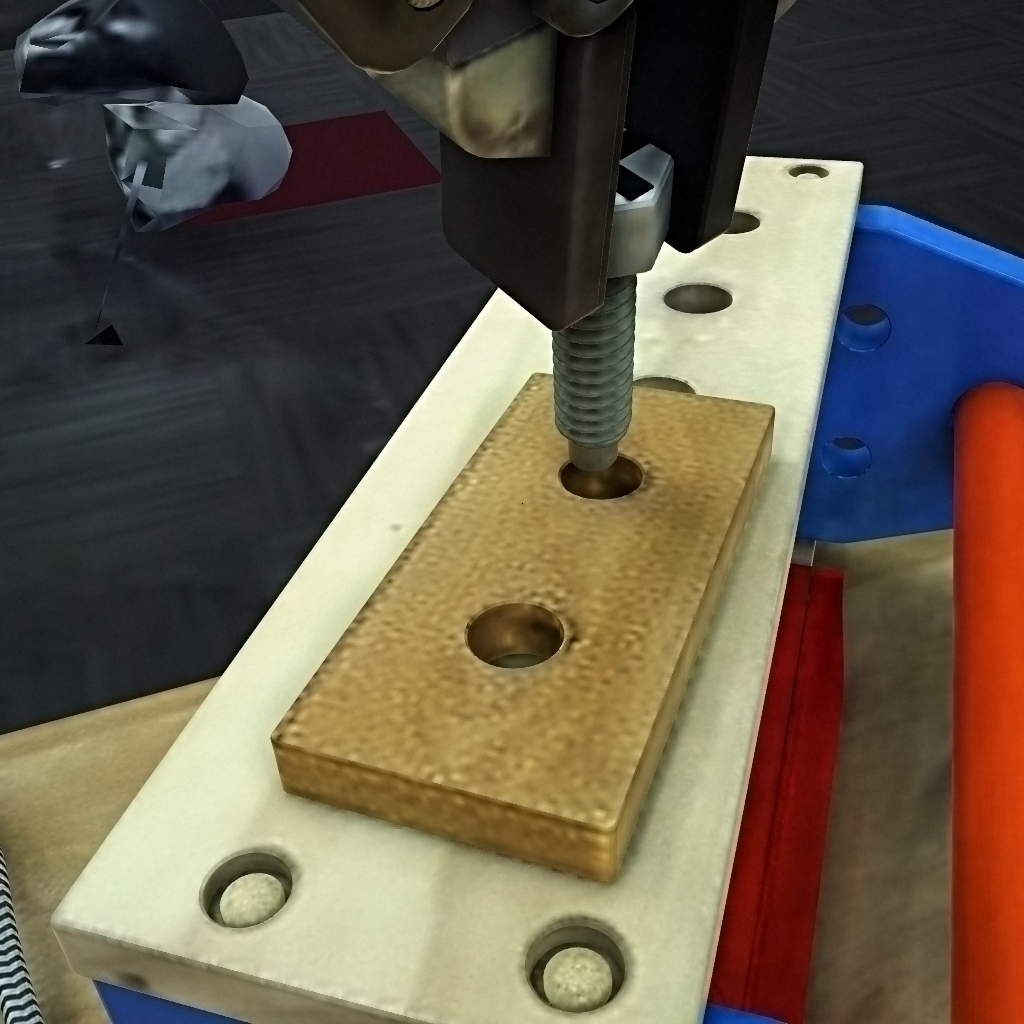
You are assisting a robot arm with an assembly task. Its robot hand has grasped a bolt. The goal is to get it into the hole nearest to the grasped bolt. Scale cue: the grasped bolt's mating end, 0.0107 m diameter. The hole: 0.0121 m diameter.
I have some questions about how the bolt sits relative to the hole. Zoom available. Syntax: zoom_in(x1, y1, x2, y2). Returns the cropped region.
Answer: zoom_in(470, 190, 820, 540)
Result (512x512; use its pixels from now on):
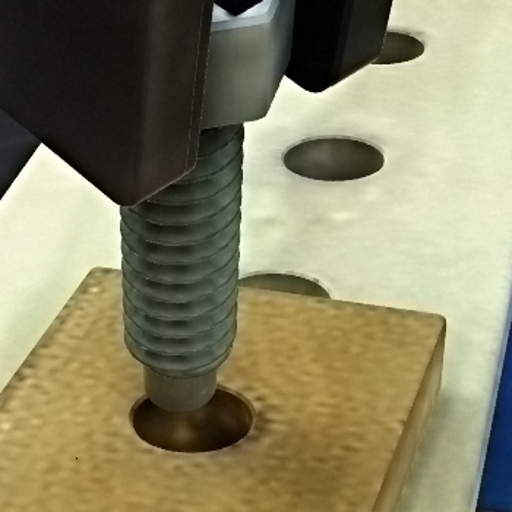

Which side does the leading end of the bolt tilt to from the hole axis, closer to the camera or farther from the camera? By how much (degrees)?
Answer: Farther, 16 deg

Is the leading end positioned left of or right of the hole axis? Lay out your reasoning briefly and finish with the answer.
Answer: Leading end at (180, 387), hole at (192, 416)
Gap along the axis ≈ 2.4 mm
Pushed straight in, it lands at (180, 407)
Its miss has a component of 11.7 px left
Scale that way ≈ 9.85 px/mm
Offset = 11.7 / 9.85 = 1.2 mm
Final answer: Left

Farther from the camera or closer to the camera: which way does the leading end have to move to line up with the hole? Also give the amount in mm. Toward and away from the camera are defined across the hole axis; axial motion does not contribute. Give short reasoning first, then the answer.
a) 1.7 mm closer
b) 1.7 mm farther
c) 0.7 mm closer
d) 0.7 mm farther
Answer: Leading end at (180, 387), hole at (192, 416)
Gap along the axis ≈ 2.4 mm
Pushed straight in, it lands at (180, 407)
Its miss has a component of 9.3 px farther from the camera
Scale that way ≈ 5.5 px/mm
Offset = 9.3 / 5.5 = 1.7 mm
Final answer: a

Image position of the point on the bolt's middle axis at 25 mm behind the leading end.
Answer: (180, 206)

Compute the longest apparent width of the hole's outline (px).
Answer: 121 px

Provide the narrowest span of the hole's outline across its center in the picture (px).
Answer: 67 px

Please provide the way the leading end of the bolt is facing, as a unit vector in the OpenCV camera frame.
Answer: [0.05, 0.61, 0.79]

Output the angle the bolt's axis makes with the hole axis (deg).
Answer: 16 deg
